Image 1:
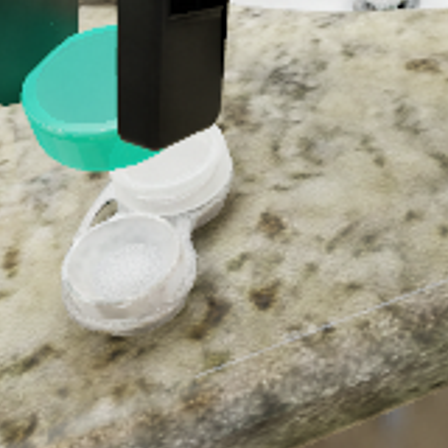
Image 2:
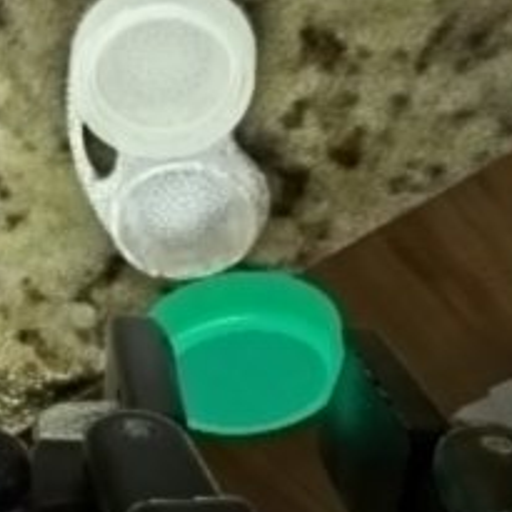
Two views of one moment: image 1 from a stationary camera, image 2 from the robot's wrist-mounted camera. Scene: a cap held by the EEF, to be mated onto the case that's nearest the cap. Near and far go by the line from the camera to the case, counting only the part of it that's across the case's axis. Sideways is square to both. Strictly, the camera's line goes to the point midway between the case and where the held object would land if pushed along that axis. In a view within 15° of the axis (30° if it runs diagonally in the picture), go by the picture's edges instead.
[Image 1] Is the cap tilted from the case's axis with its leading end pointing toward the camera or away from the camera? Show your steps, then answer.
If it were straight, the cap would be seen about 58° from end-on
It's seen about 49° from end-on
Its tail end leans 58 - 49 = 9° toward the camera, so its leading end points away from the camera
Final answer: Away
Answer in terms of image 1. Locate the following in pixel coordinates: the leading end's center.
(117, 109)
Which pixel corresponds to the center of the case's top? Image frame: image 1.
(121, 255)
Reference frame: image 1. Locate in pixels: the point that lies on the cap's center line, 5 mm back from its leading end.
(108, 89)
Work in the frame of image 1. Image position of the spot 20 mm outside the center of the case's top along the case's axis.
(92, 191)
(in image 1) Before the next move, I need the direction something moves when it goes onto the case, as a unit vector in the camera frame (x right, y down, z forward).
[0.14, 0.69, 0.71]
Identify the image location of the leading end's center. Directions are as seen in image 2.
(237, 337)
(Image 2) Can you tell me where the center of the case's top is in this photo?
(183, 224)
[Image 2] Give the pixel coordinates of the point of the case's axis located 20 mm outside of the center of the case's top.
(183, 295)
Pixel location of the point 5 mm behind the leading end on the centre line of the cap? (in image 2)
(241, 362)
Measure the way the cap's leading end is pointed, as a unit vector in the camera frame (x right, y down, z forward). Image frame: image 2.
[0.05, -0.75, 0.66]
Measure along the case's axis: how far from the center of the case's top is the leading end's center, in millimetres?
37.1 mm
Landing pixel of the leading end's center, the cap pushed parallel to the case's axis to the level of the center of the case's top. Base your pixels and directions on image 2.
(231, 196)
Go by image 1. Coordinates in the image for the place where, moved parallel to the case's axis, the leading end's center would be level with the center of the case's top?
(167, 241)
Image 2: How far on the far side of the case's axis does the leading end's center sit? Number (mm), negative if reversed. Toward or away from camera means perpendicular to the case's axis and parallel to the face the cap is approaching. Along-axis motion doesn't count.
-6.1
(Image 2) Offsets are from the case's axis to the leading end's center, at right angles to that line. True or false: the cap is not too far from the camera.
True
